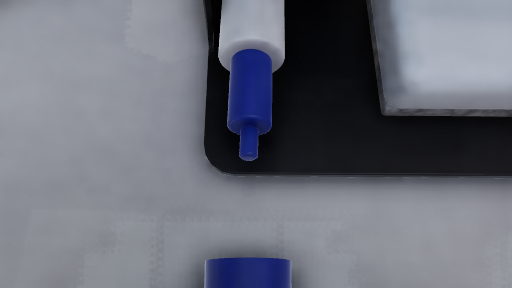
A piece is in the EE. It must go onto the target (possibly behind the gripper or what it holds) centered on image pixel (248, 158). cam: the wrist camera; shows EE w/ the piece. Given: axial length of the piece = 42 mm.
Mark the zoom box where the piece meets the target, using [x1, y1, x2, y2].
[120, 58, 350, 288]
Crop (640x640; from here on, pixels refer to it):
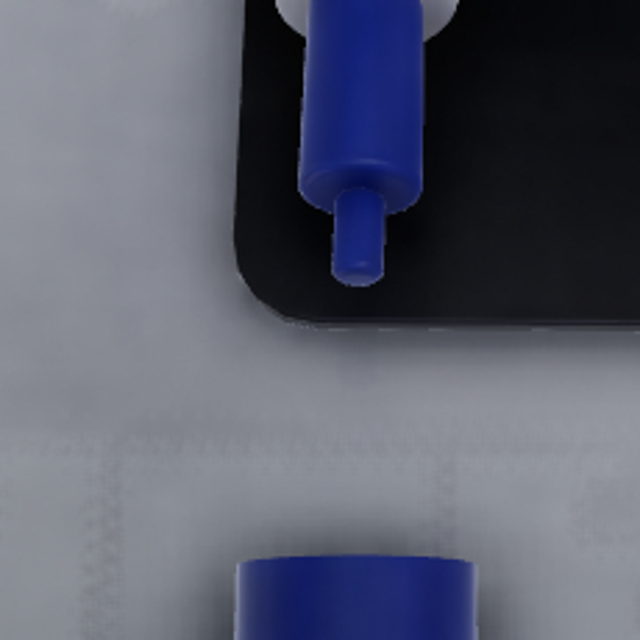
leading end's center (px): [356, 566]
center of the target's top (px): [357, 280]
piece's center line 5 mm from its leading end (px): [356, 632]
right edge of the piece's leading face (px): [475, 565]
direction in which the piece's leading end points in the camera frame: [0.00, -0.93, 0.36]
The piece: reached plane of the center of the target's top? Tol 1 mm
no
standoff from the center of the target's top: 23.0 mm
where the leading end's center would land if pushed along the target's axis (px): [359, 293]
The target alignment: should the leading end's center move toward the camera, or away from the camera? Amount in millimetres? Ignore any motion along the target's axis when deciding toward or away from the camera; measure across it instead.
3.3 mm toward
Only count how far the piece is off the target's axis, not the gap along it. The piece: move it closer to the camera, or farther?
Closer
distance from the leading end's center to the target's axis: 3.3 mm
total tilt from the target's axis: 1.8°
